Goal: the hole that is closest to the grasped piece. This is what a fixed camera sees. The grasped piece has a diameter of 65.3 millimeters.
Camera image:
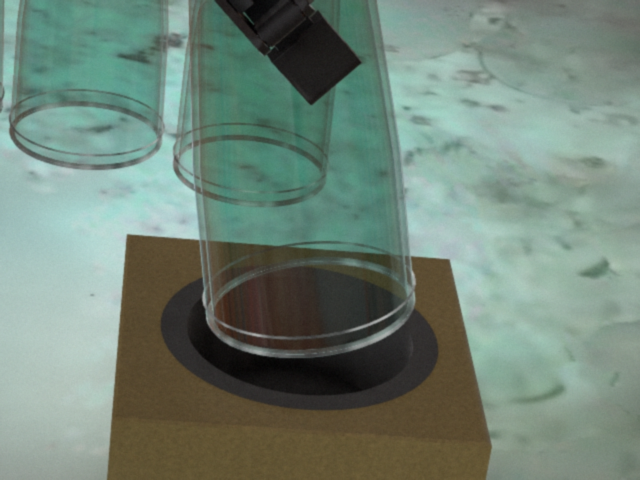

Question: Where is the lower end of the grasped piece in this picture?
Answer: (310, 308)
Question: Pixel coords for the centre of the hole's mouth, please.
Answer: (300, 333)
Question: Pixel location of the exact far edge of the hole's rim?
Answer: (307, 278)
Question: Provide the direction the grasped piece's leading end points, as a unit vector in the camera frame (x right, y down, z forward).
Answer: [0.08, 0.90, 0.42]
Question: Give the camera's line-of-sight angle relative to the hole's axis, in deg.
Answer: 59.5
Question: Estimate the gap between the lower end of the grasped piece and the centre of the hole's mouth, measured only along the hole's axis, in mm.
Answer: 11.2
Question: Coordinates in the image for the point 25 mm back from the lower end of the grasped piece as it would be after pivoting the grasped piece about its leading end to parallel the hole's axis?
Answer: (320, 236)
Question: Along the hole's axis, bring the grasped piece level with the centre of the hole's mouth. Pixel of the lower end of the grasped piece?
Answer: (306, 339)
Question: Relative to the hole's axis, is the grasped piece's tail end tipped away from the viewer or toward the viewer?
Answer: away
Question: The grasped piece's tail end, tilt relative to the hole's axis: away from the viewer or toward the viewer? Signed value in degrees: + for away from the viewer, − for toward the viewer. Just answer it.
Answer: +2.2
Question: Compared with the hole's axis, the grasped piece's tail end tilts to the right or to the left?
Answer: left
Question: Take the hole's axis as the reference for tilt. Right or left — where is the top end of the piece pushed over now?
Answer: It is pushed over to the left.
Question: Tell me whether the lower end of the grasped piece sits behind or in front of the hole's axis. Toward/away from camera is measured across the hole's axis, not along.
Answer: in front
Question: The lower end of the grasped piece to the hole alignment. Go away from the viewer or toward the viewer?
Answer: away
